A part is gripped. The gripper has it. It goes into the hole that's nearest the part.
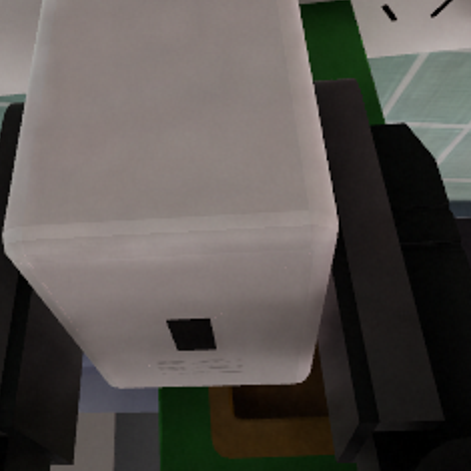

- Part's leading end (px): (201, 229)
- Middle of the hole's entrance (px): (294, 277)
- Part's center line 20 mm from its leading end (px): (189, 165)
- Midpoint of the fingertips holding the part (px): (186, 172)
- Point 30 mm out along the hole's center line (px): (299, 209)
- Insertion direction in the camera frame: [0.15, 0.59, 0.79]
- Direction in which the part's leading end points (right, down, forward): [0.13, 0.61, 0.78]
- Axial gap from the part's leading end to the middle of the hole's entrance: 28 mm
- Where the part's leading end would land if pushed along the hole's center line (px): (214, 289)
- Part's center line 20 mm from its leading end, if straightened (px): (187, 168)
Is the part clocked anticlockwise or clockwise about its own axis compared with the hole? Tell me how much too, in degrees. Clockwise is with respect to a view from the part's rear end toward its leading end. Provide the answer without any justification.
1° clockwise
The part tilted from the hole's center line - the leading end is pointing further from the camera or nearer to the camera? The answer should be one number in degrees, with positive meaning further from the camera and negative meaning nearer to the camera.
-1
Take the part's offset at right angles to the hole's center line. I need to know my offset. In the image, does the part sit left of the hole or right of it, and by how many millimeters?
Left of it, 16 mm
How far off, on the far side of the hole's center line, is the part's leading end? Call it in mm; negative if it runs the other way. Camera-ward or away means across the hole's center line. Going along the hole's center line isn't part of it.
-2
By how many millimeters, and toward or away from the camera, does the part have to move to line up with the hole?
2 mm away from the camera.
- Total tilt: 2°
